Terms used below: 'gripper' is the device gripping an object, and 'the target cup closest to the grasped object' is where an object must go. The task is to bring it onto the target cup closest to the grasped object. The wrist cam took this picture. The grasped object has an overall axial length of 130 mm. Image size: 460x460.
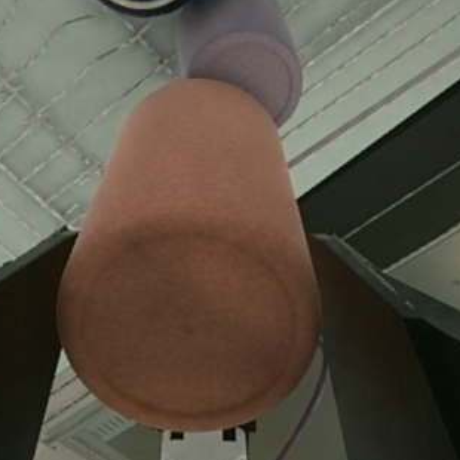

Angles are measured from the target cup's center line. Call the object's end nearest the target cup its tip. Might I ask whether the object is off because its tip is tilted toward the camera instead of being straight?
No
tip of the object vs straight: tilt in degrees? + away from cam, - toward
+9°
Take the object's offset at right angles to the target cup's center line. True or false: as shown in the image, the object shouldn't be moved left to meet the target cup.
True
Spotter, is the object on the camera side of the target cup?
No
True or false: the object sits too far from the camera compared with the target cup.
True
